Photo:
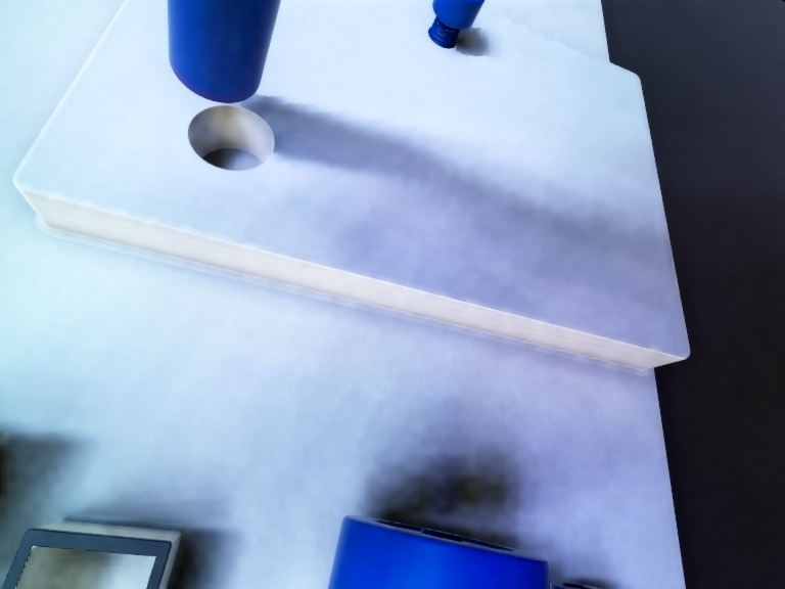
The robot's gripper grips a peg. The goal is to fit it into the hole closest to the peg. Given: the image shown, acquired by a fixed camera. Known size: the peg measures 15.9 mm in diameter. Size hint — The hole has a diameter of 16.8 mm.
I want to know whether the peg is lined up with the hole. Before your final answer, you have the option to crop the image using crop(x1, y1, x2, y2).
crop(100, 0, 350, 250)
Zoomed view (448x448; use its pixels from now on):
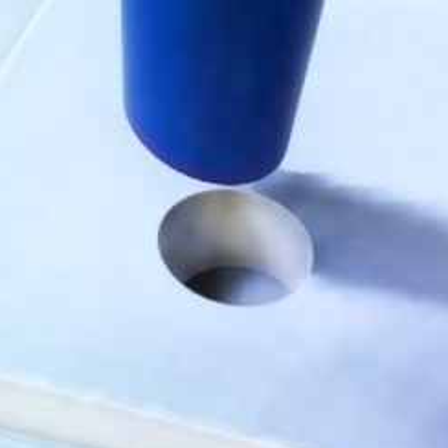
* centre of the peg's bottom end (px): (209, 119)
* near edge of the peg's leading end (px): (210, 186)
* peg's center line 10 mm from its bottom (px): (217, 43)
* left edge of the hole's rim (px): (157, 239)
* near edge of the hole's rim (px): (241, 305)
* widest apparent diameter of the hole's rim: 155 px
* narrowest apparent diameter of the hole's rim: 113 px
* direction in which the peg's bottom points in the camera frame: [-0.44, 0.23, 0.87]
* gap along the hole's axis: 12.6 mm
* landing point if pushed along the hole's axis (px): (215, 208)
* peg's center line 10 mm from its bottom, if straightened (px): (203, 28)
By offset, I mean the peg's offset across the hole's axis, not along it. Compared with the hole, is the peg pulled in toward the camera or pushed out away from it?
Pushed out
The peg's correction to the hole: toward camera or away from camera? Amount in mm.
Toward camera, 5.1 mm.
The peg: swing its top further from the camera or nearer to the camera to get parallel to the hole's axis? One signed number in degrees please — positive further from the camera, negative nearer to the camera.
9
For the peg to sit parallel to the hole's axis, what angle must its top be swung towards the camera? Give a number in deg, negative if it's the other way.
-9
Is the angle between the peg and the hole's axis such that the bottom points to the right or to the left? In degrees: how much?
left, 7°
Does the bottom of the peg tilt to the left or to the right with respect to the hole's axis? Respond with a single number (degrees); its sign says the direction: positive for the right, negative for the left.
-7
